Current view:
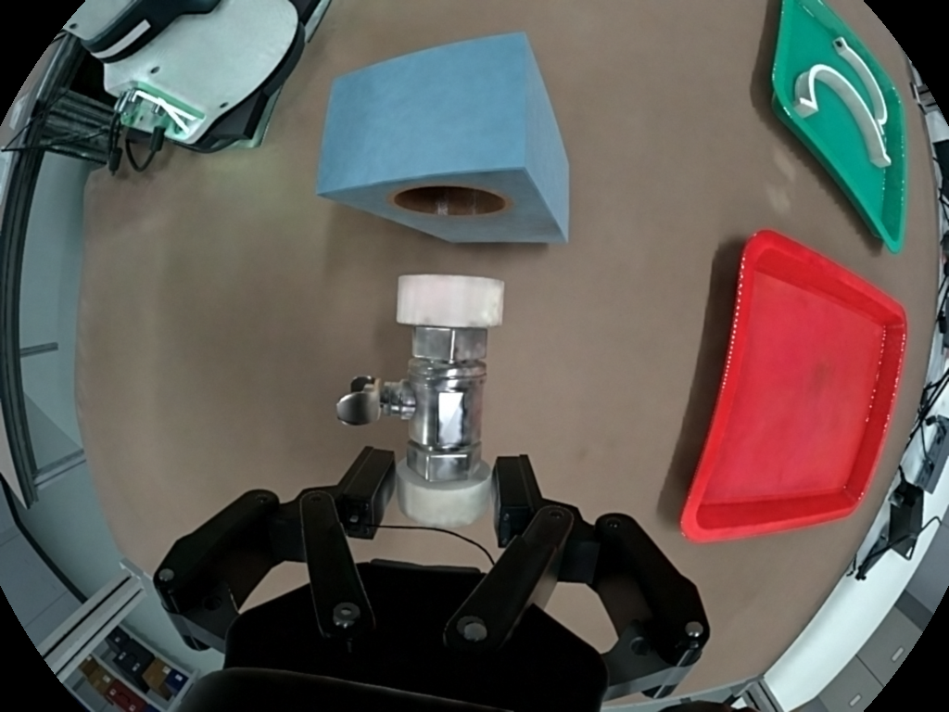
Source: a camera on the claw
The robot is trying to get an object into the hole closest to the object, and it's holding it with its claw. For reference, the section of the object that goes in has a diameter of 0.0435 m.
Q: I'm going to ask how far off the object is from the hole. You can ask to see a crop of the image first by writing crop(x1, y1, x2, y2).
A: crop(180, 30, 720, 570)
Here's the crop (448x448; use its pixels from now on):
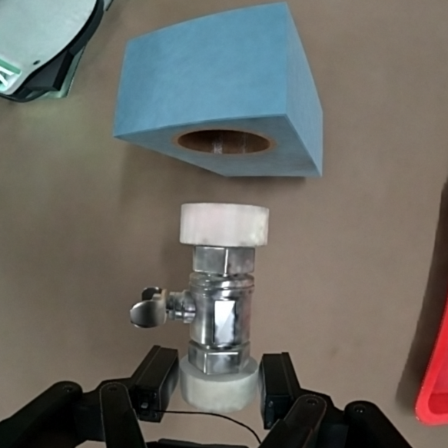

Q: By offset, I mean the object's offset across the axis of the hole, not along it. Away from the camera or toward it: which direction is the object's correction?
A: Toward the camera.

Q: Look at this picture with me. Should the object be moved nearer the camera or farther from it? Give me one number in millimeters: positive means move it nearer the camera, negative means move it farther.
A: +6.5 mm

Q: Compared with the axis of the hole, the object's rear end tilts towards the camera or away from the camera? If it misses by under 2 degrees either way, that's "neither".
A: neither

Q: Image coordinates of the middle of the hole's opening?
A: [223, 143]

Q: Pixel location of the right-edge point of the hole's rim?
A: [270, 146]

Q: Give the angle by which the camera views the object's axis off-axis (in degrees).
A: 85.9 degrees

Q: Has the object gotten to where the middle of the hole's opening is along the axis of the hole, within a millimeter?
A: No

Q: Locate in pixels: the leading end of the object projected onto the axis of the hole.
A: [220, 206]

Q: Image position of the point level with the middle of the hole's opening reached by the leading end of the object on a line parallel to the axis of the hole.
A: [228, 146]

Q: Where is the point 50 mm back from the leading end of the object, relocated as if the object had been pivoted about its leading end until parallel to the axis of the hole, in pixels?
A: [222, 304]
